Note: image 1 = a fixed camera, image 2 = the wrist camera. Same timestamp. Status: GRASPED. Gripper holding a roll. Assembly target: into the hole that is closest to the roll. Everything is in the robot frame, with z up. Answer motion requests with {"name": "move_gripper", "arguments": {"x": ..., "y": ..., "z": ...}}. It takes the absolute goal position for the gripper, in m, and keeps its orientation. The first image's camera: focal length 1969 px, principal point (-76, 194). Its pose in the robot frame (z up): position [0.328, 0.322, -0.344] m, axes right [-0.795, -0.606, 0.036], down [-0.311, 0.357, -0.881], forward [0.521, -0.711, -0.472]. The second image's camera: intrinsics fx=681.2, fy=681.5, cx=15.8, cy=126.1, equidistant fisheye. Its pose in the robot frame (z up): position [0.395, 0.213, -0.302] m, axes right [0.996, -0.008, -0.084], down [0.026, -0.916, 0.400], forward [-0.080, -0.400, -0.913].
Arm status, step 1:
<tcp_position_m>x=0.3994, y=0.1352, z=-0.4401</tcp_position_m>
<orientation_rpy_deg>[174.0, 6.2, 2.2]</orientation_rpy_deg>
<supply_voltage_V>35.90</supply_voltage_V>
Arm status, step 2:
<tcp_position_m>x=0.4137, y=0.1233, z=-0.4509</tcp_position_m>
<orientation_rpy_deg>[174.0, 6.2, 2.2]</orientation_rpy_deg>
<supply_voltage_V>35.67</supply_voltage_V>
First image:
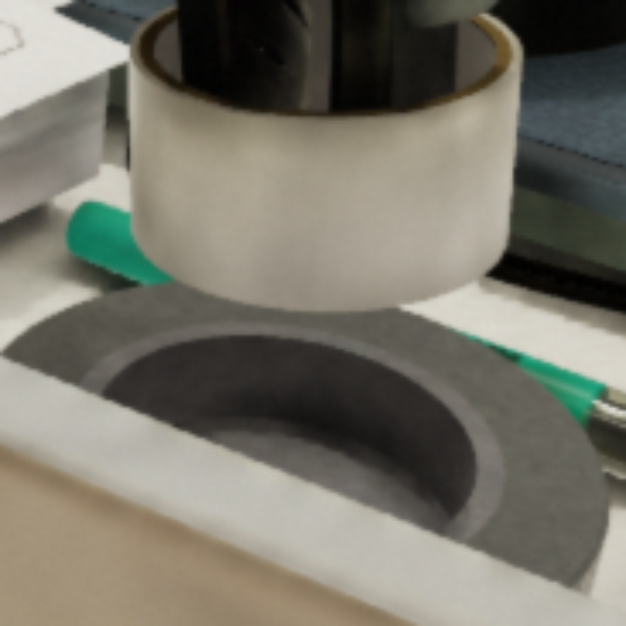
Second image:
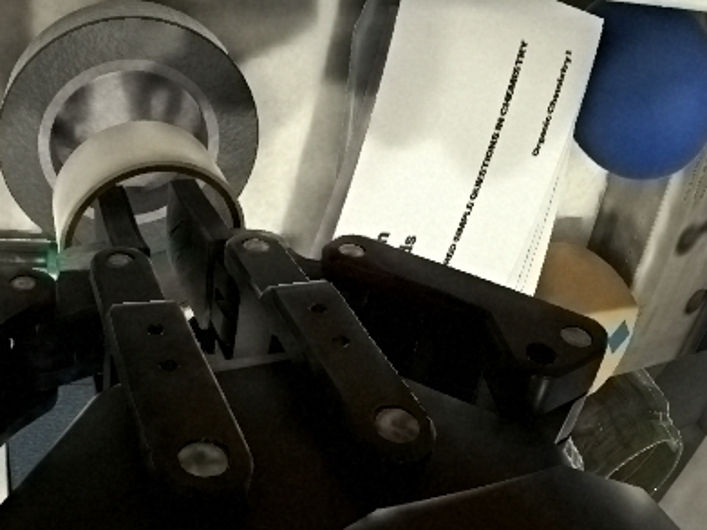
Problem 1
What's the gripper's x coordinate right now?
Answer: 0.4137 m
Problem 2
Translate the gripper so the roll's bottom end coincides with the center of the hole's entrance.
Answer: {"name": "move_gripper", "arguments": {"x": 0.4136, "y": 0.1240, "z": -0.4820}}
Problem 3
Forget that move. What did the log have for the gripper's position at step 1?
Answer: x=0.3994, y=0.1352, z=-0.4401
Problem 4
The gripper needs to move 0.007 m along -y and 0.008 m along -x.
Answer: {"name": "move_gripper", "arguments": {"x": 0.4057, "y": 0.1163, "z": -0.4509}}
